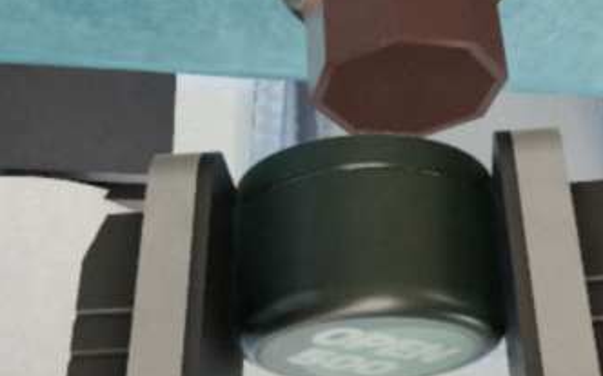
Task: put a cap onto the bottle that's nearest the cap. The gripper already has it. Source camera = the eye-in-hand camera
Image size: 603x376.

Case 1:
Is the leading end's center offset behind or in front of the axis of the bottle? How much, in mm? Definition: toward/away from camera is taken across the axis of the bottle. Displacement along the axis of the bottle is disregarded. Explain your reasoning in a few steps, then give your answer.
Leading end at (364, 190), bottle at (407, 91)
Gap along the axis ≈ 13.0 mm
Pushed straight on, it lands at (358, 95)
Its miss has a component of 0.6 px away from the viewer
Scale that way ≈ 4.24 px/mm
Offset = 0.6 / 4.24 = 0.1 mm
Answer: 0.1 mm behind
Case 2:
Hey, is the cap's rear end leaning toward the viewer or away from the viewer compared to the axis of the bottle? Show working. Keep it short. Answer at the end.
If it were straight, the cap would be seen about 64° from end-on
It's seen about 66° from end-on
Its rear end leans 66 - 64 = 2° away from the viewer, so its leading end points toward the viewer
Answer: away
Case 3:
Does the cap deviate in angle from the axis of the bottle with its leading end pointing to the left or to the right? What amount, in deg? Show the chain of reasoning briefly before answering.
Leading end at (364, 190)
10 mm back along its center line: (367, 273)
If it were straight, that would be at (369, 271)
The difference has a component of 2.3 px to the left
At about 9.0 px/mm, that's 2.3 / 9.0 = 0.3 mm
Its rear end leans asin(0.3 / 10) = 2° that way, so its leading end points to the right
Answer: 2 degrees right
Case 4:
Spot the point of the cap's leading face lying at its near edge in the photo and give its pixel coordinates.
(357, 132)
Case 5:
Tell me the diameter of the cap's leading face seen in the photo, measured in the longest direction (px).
256
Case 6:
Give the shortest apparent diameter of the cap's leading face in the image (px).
107
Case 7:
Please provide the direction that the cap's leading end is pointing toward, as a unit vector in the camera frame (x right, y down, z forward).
[-0.05, -0.85, 0.52]
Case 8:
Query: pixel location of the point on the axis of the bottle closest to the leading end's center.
(416, 186)
